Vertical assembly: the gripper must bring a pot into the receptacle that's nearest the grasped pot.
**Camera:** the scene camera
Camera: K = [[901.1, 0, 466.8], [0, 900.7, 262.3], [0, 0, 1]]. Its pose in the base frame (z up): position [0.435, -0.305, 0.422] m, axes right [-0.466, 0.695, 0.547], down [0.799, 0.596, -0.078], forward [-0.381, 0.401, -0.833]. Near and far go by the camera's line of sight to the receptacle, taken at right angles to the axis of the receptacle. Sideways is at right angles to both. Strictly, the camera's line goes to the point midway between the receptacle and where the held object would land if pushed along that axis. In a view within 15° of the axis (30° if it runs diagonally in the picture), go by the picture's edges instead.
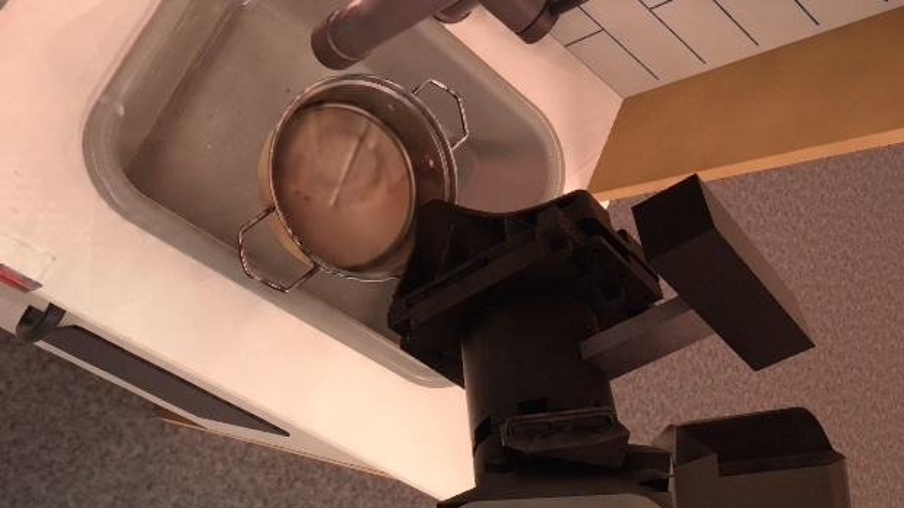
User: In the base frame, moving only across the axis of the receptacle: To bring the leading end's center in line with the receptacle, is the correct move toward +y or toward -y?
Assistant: +y
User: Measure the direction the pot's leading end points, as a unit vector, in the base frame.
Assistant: [0.00, 0.01, -1.00]
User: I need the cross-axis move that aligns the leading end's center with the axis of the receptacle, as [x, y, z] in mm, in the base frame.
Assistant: [-28.3, 3.8, 0.0]
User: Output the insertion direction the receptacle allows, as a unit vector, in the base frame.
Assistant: [0.00, 0.00, -1.00]
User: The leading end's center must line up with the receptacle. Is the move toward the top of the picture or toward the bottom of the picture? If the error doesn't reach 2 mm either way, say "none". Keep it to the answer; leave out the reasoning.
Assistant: up
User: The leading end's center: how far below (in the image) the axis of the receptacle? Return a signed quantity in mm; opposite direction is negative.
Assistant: 12
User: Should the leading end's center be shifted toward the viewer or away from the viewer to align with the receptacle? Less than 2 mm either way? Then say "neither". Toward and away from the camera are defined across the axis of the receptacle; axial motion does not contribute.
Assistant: away
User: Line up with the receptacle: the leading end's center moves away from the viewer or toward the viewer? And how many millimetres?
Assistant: away, 26 mm
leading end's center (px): (340,187)
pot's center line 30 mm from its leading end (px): (367,177)
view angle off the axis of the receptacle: 29°
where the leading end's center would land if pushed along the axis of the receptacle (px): (333,189)
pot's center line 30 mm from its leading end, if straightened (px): (367,178)
